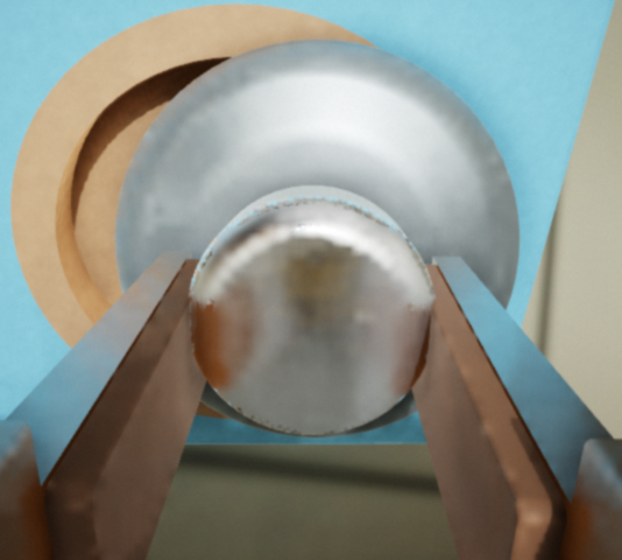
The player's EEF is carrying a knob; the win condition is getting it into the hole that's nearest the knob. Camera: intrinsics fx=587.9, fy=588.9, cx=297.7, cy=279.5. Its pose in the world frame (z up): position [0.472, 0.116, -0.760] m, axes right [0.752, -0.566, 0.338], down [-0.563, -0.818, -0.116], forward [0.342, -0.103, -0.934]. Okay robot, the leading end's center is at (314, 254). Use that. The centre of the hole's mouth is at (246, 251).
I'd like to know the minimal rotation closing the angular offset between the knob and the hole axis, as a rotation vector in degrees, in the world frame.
[14, -5, 8]
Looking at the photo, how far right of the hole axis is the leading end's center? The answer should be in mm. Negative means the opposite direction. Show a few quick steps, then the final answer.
Leading end at (314, 254), hole at (246, 251)
Gap along the axis ≈ 9.5 mm
Pushed straight in, it lands at (310, 230)
Its miss has a component of 65.0 px right
Scale that way ≈ 5.25 px/mm
Offset = 65.0 / 5.25 = 12.4 mm
Answer: 12.4
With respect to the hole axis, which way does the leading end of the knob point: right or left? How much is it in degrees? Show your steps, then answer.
Leading end at (314, 254)
30 mm back along its center line: (311, 305)
If it were straight, that would be at (330, 361)
The difference has a component of 18.5 px left
At about 7.75 px/mm, that's 18.5 / 7.75 = 2.4 mm
Its back end leans asin(2.4 / 30) = 5° that way, so its leading end points right
Answer: Right, 5°
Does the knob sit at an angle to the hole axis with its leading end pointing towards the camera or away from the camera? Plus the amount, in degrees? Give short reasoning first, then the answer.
If it were straight, the knob would be seen about 28° from end-on
It's seen about 12° from end-on
Its back end leans 28 - 12 = 16° towards the camera, so its leading end points away from the camera
Answer: Away, 16°
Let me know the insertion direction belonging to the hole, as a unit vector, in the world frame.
[0.54, 0.35, -0.76]
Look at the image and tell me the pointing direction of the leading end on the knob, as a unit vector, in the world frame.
[0.50, 0.09, -0.86]
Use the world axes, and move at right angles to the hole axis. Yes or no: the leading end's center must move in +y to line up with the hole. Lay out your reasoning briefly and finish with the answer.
Move right ≈ -12.4 mm, along [0.79, -0.53, 0.31]
Move away from the camera ≈ 3.9 mm, along [-0.30, -0.77, -0.57]
y: -12.4 × -0.53 + 3.9 × -0.77 = 3.6 mm
Answer: Yes
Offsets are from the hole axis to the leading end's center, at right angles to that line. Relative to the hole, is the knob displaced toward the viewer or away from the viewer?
Toward the viewer
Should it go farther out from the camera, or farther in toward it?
Farther out from the camera, 3.9 mm.
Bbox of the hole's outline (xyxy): [55, 56, 429, 393]
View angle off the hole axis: 28°
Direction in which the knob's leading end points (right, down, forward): [0.04, -0.26, 0.97]
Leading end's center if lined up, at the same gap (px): (245, 276)
